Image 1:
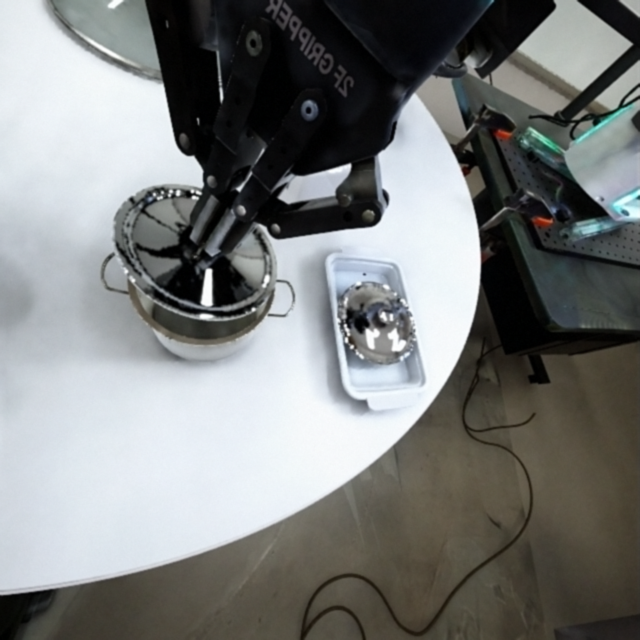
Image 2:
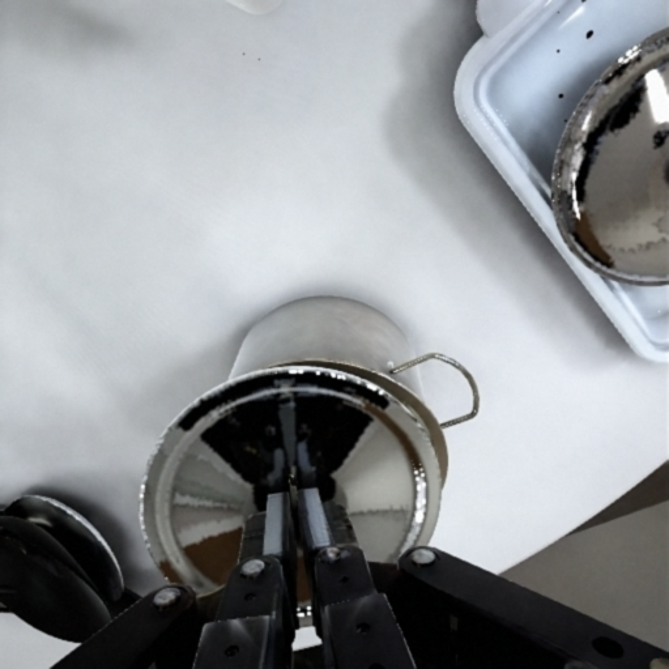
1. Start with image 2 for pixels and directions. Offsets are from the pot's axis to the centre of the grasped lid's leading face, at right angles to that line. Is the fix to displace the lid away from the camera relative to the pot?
Yes
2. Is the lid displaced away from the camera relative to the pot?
No
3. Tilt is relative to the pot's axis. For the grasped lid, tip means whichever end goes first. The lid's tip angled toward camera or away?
away
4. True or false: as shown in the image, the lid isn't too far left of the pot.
False
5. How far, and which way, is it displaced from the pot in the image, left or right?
7.3 mm left
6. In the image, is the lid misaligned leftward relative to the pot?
Yes
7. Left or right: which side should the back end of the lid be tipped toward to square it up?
Left
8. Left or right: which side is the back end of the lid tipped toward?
Right
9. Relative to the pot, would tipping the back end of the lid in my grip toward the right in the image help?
No
